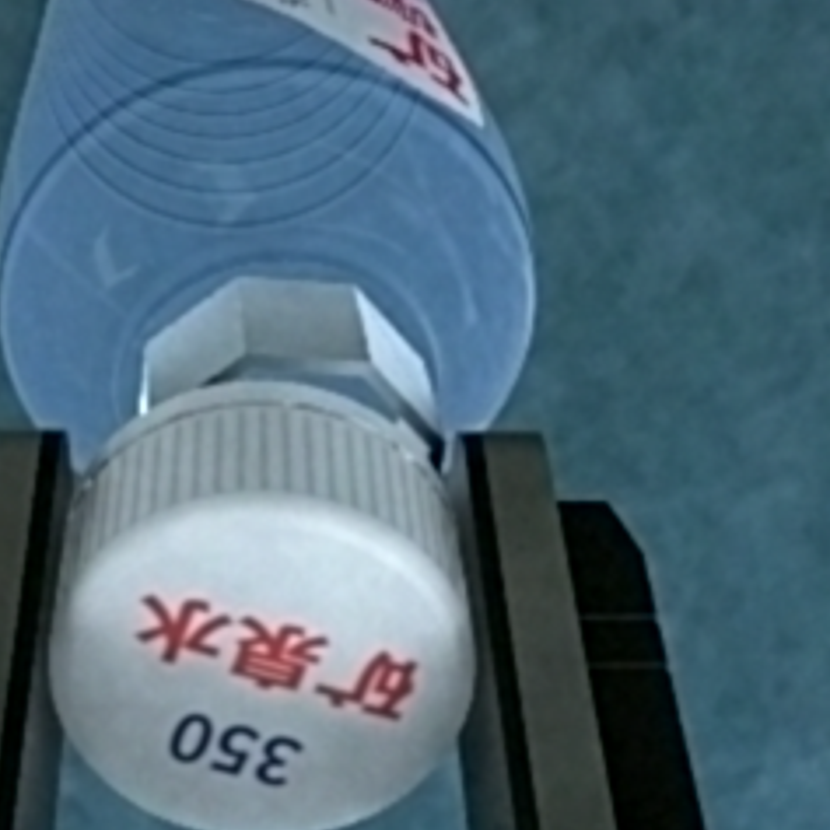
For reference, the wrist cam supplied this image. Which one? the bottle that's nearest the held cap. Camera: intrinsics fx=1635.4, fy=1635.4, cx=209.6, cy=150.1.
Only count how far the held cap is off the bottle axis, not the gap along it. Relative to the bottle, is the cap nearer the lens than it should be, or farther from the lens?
Farther
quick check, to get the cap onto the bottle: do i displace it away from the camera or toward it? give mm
toward the camera, 3.1 mm
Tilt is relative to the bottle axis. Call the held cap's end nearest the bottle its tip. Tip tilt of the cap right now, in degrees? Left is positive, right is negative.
-3.0°
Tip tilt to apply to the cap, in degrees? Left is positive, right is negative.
+3.0°
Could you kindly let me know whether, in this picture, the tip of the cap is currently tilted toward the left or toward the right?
The tip is tilted toward the right.
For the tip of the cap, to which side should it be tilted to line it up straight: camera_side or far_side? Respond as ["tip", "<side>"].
["tip", "camera_side"]
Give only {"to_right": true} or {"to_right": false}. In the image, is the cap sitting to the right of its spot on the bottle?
{"to_right": false}
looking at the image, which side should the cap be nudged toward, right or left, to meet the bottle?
right
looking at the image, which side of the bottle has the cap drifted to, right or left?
left
